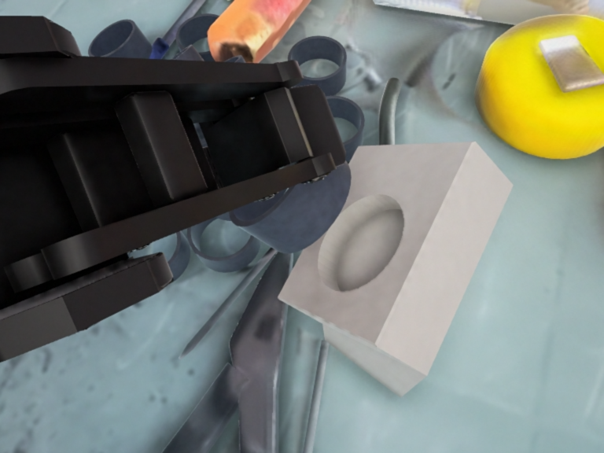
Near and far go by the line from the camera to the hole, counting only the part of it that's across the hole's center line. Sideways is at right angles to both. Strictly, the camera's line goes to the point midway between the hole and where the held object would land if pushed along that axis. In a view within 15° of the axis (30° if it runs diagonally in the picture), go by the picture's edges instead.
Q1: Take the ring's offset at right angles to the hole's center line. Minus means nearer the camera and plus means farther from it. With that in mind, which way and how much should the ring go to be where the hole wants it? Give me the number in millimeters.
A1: +3 mm

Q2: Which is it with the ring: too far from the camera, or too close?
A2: Too close to the camera, 3 mm.

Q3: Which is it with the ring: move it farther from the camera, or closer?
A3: Move it farther from the camera, 3 mm.
